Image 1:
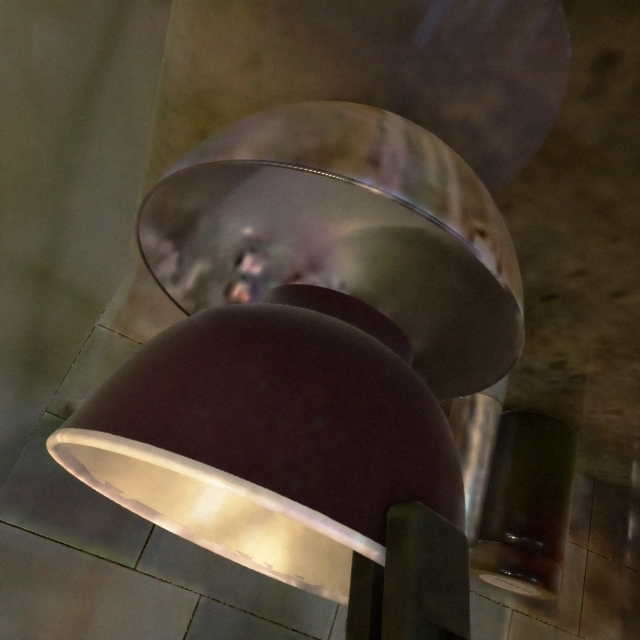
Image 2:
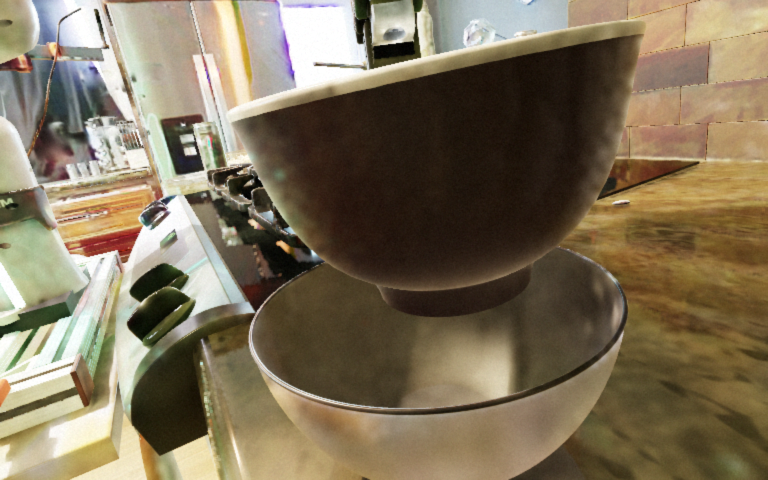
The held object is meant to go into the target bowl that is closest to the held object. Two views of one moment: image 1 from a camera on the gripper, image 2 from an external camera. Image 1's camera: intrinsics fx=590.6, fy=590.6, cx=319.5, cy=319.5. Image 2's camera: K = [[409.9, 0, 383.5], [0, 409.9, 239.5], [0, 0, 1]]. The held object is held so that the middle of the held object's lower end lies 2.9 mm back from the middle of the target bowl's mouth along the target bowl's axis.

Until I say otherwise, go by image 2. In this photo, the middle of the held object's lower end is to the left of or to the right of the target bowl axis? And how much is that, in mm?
right, 9.8 mm
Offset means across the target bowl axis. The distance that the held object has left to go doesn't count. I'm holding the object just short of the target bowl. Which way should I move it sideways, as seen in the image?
Left.
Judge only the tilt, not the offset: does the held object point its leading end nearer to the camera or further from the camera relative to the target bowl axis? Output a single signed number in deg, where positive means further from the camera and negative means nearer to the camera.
1
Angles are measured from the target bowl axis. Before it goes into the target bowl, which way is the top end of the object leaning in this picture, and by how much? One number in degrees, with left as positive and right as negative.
3°
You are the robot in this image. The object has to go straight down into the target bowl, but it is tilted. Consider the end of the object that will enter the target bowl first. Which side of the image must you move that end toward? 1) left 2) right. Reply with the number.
1
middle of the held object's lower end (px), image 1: (334, 335)
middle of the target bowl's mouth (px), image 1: (319, 310)
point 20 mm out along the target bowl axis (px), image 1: (298, 366)
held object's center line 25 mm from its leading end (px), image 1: (305, 403)
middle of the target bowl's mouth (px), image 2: (426, 289)
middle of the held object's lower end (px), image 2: (453, 278)
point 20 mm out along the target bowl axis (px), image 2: (419, 235)
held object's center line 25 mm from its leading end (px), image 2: (442, 210)
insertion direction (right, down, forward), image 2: [0.14, 0.94, 0.30]
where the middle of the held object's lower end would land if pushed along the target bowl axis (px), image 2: (454, 286)
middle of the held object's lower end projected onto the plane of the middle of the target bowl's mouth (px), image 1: (337, 327)
